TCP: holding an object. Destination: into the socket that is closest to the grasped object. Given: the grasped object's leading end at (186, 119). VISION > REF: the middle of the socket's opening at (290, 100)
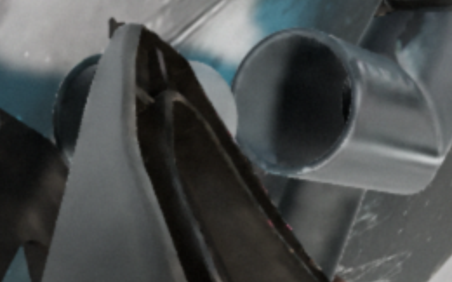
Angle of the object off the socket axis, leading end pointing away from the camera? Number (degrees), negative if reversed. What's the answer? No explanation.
6

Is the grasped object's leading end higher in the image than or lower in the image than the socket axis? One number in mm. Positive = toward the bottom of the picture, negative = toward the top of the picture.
7.5

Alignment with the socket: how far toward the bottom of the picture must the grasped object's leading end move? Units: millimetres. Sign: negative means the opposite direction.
-7.5

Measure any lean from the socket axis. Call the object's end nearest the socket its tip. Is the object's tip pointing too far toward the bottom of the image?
No

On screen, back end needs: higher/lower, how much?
Higher, 6°

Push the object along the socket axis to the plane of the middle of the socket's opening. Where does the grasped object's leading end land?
(282, 140)
